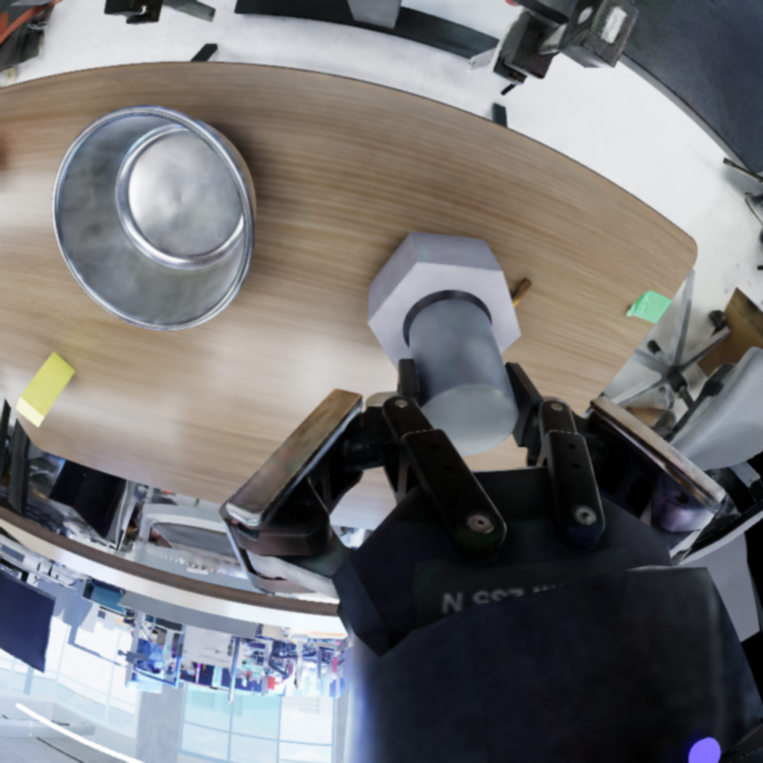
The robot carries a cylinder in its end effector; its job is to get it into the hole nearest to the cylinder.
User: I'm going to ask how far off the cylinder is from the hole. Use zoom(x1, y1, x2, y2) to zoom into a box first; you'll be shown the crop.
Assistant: zoom(310, 240, 540, 470)
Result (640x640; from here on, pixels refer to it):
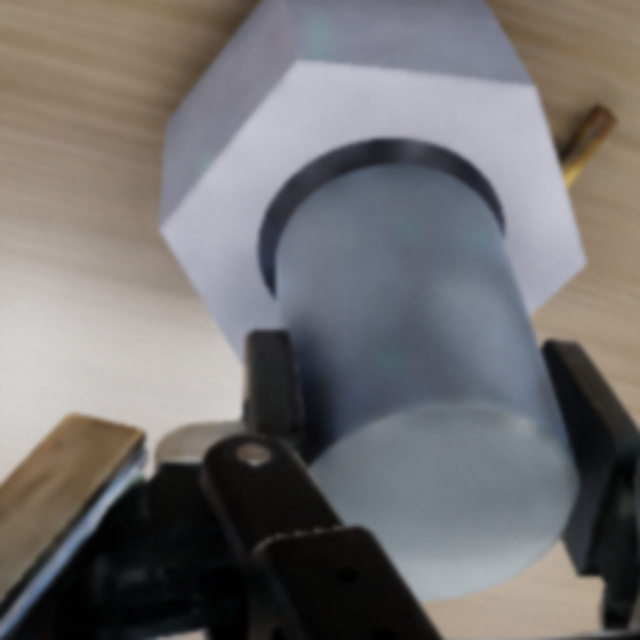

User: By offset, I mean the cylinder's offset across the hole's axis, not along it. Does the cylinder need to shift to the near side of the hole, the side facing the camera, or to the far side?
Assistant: near

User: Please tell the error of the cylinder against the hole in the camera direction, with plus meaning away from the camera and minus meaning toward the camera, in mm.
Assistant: +2.6 mm

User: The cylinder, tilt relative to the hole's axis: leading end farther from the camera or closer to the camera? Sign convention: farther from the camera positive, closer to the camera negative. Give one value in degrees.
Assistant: 1

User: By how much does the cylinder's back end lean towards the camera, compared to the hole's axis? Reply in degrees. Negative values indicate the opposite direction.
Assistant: 1

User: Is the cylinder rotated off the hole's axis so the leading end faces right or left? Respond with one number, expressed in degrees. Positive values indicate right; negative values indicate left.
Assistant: 1
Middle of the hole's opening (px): (383, 247)
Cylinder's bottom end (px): (390, 262)
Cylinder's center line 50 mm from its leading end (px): (425, 455)
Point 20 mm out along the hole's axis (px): (398, 315)
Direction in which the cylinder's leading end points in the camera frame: [0.03, -0.68, 0.73]
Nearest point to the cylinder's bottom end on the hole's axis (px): (384, 252)
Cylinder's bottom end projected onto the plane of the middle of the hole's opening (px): (388, 257)
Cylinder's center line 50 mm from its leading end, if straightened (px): (433, 459)
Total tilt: 2 degrees
